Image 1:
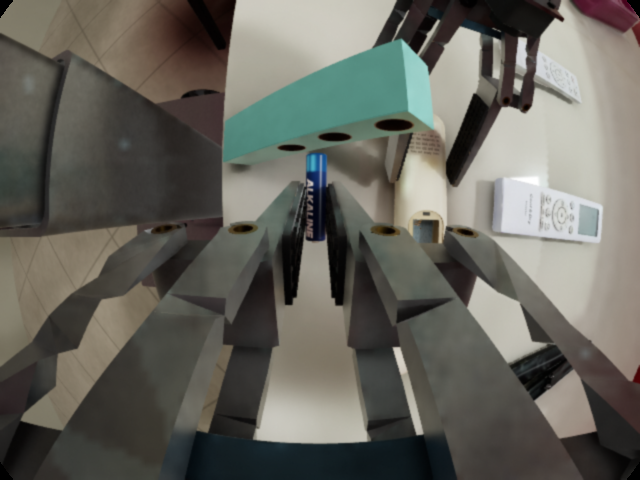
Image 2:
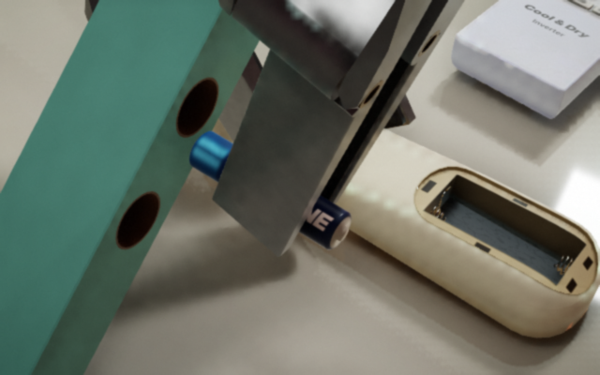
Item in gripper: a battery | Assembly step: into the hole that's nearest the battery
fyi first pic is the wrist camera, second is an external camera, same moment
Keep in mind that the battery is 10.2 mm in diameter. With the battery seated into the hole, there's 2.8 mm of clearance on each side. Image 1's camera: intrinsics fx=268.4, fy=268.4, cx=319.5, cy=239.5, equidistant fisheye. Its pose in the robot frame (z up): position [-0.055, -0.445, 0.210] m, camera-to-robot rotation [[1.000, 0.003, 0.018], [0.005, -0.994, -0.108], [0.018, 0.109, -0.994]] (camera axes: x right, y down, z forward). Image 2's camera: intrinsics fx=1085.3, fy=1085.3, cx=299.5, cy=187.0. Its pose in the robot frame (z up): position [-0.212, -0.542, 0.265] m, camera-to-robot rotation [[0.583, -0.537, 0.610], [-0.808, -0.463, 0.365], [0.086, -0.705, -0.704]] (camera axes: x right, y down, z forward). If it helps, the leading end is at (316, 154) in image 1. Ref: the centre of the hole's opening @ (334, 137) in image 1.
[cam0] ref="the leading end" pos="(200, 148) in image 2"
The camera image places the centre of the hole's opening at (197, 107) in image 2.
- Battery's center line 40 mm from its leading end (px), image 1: (315, 233)
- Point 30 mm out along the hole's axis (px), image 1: (334, 196)
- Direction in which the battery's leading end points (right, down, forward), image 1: [0.01, -0.99, -0.12]
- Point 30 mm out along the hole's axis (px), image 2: (291, 160)
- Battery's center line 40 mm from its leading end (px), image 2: (329, 225)
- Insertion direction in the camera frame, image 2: [-0.81, -0.46, 0.36]
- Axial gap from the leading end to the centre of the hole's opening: 8 mm
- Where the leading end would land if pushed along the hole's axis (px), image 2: (175, 133)
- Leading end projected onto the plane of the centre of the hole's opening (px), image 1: (316, 138)
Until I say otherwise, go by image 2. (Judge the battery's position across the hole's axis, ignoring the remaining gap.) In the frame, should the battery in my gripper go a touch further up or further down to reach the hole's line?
up
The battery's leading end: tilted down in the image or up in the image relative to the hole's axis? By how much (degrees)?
Up, 0.9°
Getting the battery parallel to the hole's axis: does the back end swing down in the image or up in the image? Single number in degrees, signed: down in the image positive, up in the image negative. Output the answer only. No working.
-0.9
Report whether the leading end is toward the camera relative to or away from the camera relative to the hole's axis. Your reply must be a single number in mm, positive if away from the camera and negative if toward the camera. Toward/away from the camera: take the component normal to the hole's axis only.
-4
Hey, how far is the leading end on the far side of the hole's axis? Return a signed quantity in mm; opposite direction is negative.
-4
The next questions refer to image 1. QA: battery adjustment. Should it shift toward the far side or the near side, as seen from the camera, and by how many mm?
Near side, 2 mm
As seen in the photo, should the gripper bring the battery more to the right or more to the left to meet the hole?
It should bring it more to the right.
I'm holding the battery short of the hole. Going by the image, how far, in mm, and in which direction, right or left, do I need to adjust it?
9 mm, right
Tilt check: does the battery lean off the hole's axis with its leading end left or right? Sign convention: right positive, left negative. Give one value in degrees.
+0.5
